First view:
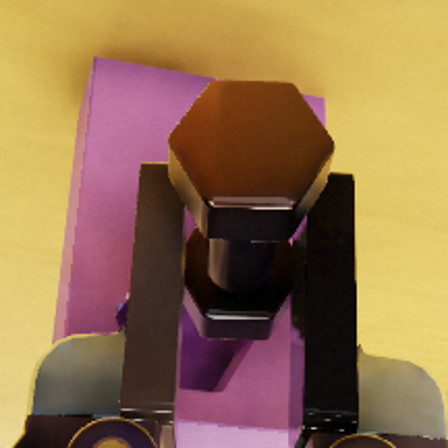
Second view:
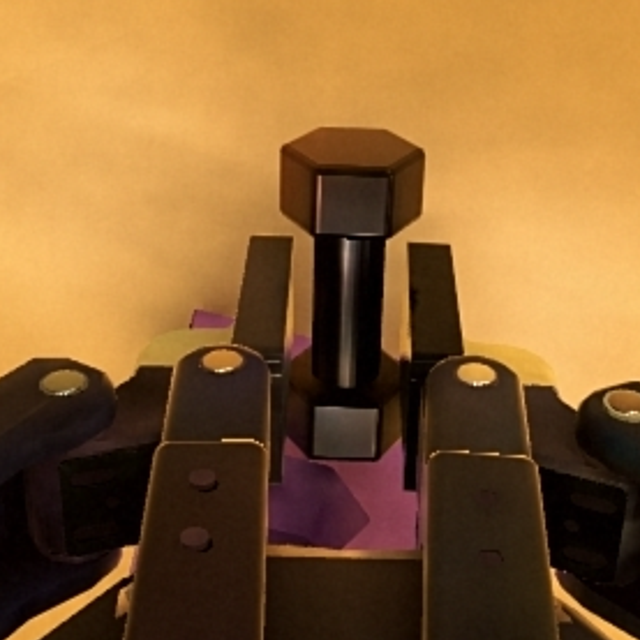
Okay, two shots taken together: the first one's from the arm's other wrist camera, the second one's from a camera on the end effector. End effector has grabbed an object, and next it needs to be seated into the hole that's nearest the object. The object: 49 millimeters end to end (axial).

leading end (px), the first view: (235, 290)
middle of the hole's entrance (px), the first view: (187, 322)
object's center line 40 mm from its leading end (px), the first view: (248, 174)
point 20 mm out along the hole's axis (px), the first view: (217, 285)
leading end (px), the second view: (343, 434)
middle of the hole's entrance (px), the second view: (290, 501)
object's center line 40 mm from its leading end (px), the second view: (351, 204)
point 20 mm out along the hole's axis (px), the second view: (323, 402)
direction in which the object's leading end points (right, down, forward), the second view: [-0.03, 0.92, 0.40]
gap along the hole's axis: 13.8 mm
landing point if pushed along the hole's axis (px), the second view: (320, 500)
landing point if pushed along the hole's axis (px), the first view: (214, 315)
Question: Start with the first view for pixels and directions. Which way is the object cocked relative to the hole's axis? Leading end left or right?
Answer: right
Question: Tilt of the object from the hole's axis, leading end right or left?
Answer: right
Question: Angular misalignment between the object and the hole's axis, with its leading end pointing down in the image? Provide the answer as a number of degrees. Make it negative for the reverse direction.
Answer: 3
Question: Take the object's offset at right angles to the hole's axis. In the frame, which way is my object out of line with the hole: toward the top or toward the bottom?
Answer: top
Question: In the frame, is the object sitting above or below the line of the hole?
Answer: Above
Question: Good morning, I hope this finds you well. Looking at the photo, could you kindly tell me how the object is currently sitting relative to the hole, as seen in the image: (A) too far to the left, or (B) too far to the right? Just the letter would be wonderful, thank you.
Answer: B
